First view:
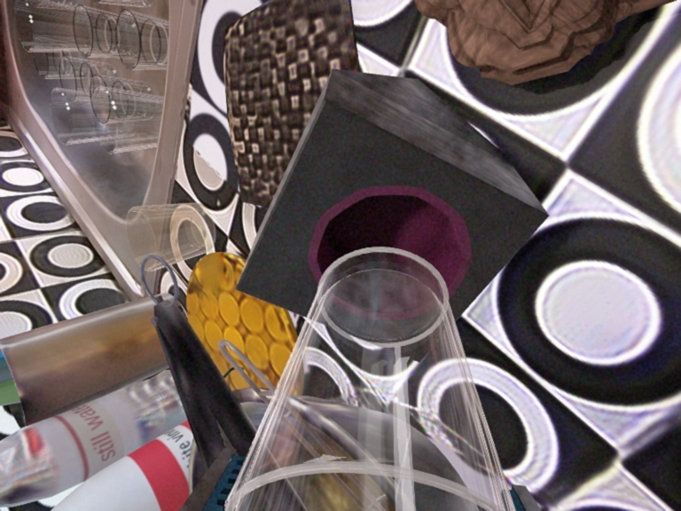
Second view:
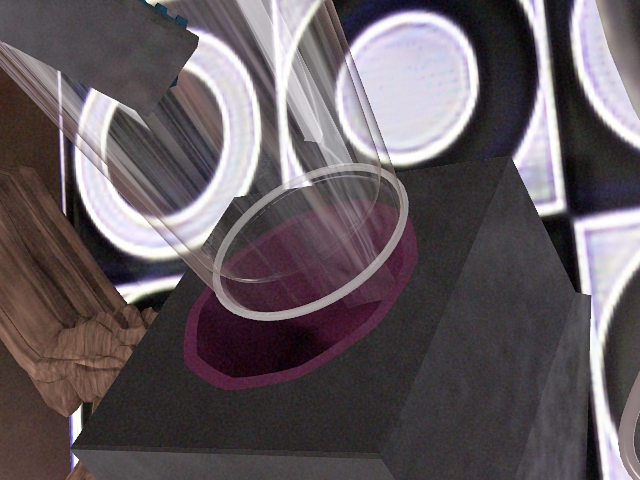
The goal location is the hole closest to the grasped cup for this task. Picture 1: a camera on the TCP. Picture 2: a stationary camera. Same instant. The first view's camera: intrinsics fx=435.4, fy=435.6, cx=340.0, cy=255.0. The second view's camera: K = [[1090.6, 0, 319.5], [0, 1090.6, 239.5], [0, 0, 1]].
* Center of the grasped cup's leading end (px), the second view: (309, 240)
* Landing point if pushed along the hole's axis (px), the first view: (380, 279)
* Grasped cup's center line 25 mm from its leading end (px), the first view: (379, 346)

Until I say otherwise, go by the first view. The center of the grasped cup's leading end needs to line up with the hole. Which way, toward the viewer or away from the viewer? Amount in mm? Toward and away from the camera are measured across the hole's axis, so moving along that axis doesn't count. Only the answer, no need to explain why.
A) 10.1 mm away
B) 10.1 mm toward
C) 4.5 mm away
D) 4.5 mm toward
B

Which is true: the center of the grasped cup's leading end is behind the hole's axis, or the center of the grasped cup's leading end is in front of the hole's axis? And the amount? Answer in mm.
10.1 mm behind
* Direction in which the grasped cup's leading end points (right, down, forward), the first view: [0.11, -0.58, 0.81]
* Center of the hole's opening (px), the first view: (389, 259)

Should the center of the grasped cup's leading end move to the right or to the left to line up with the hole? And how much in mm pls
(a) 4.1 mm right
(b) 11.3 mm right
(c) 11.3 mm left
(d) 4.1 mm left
a

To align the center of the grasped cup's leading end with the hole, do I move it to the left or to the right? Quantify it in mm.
4.1 mm right

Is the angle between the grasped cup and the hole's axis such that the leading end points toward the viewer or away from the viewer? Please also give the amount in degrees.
1 deg toward

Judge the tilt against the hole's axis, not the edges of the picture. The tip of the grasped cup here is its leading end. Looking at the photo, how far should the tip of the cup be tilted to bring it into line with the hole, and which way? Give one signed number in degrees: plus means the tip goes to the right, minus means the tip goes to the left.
-4°

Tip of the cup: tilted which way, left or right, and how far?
4° to the right
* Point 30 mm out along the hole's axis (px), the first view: (393, 307)
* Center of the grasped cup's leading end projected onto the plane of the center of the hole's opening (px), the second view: (334, 279)
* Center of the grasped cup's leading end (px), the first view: (381, 299)
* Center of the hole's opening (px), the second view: (296, 288)
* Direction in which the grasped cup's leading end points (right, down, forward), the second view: [0.43, 0.70, 0.58]
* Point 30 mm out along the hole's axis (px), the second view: (237, 199)

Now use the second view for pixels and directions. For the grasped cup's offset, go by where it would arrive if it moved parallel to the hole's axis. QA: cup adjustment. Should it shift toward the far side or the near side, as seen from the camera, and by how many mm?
Far side, 6.1 mm

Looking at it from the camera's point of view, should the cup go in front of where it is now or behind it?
behind

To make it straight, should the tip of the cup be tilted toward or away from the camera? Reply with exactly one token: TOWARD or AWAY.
TOWARD

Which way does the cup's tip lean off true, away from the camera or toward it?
Away
